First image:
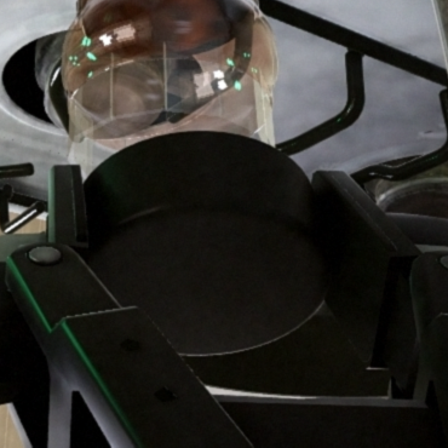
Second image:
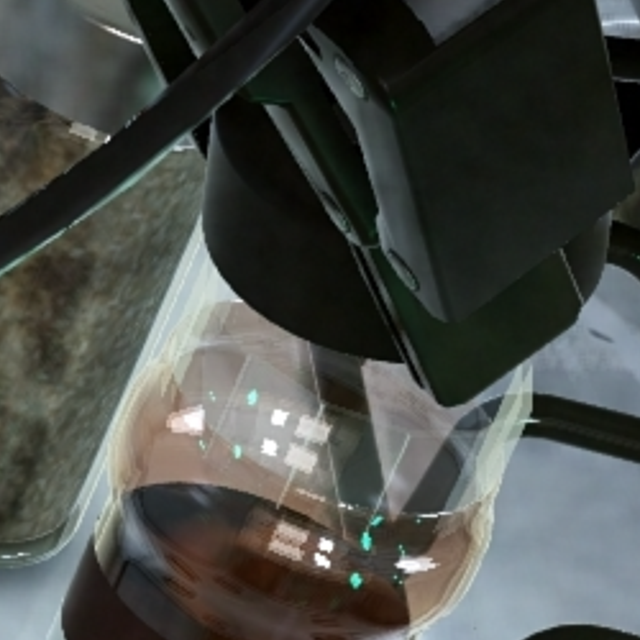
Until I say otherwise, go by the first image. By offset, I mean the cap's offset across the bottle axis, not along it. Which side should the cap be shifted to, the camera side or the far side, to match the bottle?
The camera side, 4.5 mm.
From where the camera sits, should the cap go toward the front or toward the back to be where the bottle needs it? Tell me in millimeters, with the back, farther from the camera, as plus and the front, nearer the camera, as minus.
-4.5 mm
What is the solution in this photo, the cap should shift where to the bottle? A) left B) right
A
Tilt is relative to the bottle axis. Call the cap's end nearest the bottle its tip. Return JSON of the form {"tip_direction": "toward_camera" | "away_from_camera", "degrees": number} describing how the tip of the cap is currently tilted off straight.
{"tip_direction": "away_from_camera", "degrees": 18.3}
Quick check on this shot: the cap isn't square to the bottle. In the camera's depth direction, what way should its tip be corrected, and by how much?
Toward the camera, 18.3°
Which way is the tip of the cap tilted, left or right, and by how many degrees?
Left, 3.5 degrees
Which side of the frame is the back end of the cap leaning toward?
Right
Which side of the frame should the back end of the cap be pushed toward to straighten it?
Left
